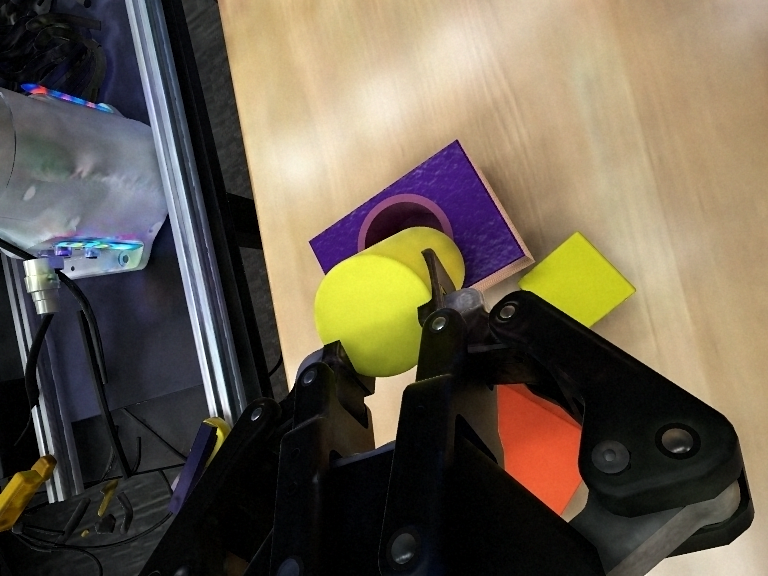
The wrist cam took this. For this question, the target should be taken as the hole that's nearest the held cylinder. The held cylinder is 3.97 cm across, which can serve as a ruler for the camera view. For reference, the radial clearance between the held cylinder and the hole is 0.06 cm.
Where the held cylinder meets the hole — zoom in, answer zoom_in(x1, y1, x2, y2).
zoom_in(300, 140, 540, 380)
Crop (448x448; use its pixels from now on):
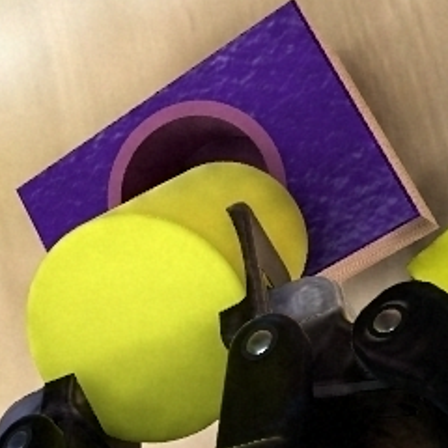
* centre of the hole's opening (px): x=193, y=195
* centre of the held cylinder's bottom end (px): x=226, y=242
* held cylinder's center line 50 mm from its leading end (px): x=175, y=293
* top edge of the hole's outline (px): x=209, y=115
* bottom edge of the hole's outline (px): x=177, y=273
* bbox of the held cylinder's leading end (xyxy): [148, 161, 308, 319]
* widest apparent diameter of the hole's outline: 160 px
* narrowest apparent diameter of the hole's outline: 149 px
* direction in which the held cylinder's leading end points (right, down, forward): [0.27, -0.23, 0.93]
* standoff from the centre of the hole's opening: 6.2 mm
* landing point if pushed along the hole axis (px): x=234, y=243

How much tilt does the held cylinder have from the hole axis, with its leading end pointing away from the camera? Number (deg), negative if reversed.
9

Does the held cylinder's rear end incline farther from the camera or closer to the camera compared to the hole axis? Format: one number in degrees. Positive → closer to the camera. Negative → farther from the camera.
9

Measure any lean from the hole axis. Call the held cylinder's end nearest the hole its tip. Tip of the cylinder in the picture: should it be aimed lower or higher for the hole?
lower

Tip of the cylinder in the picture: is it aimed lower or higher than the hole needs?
higher

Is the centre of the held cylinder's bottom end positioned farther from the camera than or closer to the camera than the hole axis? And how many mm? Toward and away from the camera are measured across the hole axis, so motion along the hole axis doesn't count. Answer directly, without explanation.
closer, 13.2 mm

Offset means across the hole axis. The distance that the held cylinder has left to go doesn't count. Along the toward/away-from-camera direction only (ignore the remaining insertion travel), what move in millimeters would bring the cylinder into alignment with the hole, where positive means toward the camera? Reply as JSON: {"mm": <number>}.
{"mm": -13.2}
